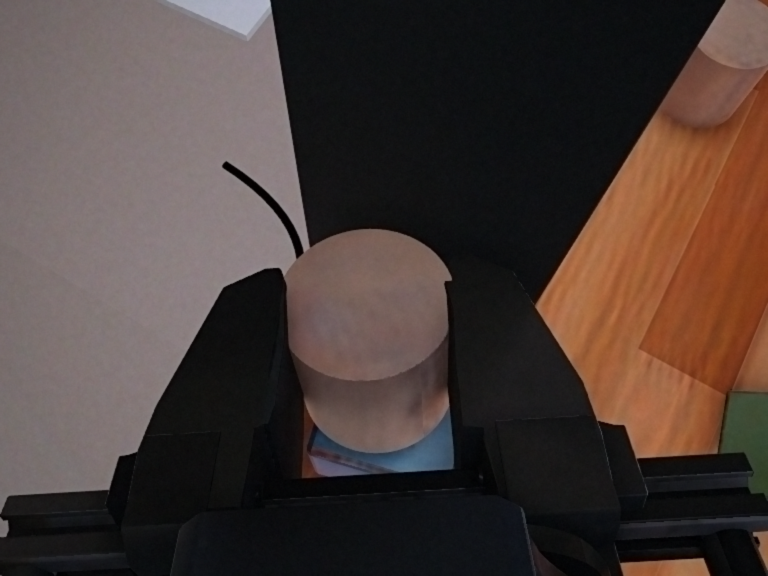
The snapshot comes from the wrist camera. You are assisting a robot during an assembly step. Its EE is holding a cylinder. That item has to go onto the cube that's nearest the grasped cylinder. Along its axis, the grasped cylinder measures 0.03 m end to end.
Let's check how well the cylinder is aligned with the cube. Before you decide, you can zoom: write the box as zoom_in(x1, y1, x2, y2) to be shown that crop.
zoom_in(210, 206, 580, 576)
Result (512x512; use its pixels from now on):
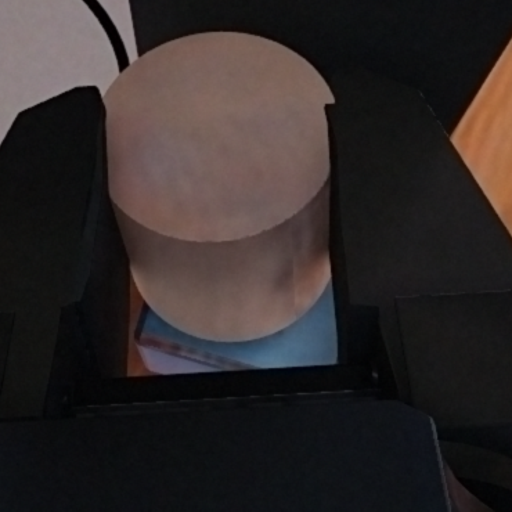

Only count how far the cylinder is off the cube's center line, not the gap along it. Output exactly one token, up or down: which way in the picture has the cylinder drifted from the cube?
up

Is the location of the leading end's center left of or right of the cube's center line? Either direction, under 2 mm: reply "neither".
Left

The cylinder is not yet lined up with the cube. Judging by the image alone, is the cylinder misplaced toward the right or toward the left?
Toward the left

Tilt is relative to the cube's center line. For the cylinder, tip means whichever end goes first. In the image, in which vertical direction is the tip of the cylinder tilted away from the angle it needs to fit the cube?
Down

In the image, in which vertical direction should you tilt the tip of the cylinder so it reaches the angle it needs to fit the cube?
Up

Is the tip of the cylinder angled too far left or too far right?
Too far right

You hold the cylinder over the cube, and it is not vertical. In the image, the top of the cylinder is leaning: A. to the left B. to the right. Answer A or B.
A

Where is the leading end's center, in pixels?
[232, 243]

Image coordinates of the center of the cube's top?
[259, 270]

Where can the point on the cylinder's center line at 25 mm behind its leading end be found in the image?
[218, 150]

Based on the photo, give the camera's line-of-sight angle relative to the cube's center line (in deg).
13 deg

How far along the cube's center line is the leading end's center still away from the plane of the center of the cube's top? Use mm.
Hard to tell when looking along the axis: roughly 2 to 18 mm. A side view would settle it.

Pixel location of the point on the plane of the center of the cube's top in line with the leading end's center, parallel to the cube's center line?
[231, 255]

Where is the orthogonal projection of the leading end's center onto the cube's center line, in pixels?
[262, 259]
